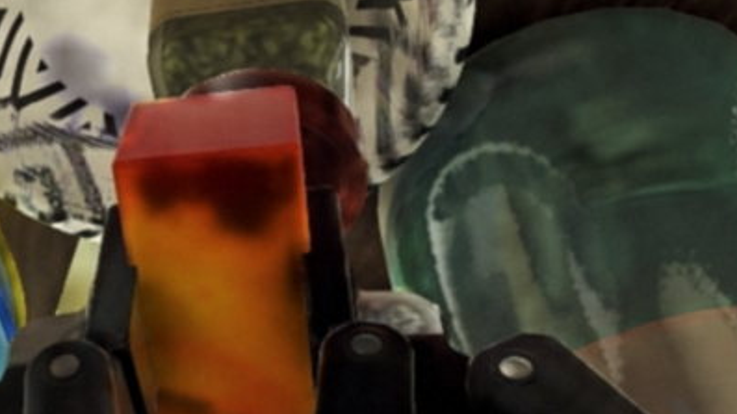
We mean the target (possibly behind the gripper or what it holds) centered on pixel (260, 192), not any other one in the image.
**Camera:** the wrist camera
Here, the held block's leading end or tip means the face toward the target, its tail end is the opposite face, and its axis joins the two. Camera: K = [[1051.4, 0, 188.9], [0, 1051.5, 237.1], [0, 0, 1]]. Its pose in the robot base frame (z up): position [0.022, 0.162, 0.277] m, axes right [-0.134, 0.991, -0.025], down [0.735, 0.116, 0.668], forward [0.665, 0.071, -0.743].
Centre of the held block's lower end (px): [231, 245]
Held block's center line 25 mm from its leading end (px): [228, 313]
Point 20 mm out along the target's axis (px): [262, 259]
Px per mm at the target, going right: 4.9
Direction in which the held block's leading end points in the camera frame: [0.06, -0.44, 0.90]
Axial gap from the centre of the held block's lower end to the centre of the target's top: 23.4 mm
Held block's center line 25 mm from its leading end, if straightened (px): [232, 346]
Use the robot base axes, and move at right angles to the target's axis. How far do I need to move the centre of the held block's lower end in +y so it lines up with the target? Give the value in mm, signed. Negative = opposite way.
+7.0
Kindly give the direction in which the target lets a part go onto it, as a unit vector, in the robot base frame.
[0.00, 0.00, -1.00]
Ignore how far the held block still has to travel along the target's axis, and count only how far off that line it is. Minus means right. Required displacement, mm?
-5.8 mm
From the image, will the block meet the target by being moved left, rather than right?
No
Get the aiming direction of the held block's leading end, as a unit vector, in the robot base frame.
[0.27, 0.07, -0.96]
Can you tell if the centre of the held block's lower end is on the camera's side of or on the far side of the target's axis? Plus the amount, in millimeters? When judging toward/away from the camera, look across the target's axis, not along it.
Camera's side, 6.8 mm
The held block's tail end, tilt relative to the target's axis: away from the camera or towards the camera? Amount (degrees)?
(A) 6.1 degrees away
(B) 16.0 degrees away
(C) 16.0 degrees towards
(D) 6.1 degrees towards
C
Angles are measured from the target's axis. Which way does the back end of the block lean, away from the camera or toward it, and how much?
Toward the camera, 16.0 degrees.
